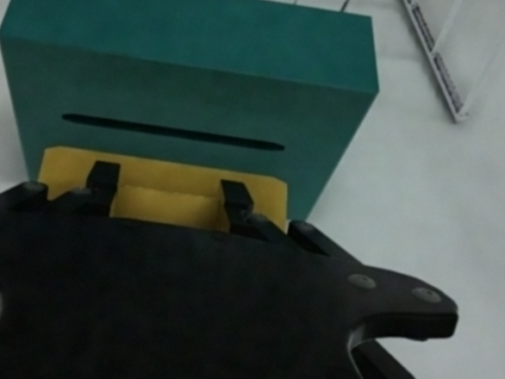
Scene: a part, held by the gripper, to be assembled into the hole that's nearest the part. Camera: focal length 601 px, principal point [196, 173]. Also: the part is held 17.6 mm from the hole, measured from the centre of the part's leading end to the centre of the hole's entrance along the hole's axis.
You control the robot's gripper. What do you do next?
Tilt the part's rear end 6 deg toward the camera, pivoting on its leading end. Move the part 7.4 mm away from the camera. Then slide it straight in.
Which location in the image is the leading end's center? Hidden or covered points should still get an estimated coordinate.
[168, 164]
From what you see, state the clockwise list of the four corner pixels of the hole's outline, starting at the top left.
[61, 111], [286, 144], [282, 152], [62, 121]
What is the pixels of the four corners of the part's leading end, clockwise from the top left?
[46, 143], [287, 178], [283, 184], [47, 150]
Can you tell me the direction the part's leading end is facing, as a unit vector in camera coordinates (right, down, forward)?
[0.09, -0.88, 0.46]
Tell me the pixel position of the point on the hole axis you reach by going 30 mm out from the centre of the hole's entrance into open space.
[163, 214]
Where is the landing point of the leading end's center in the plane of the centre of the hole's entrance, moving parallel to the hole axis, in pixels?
[174, 118]
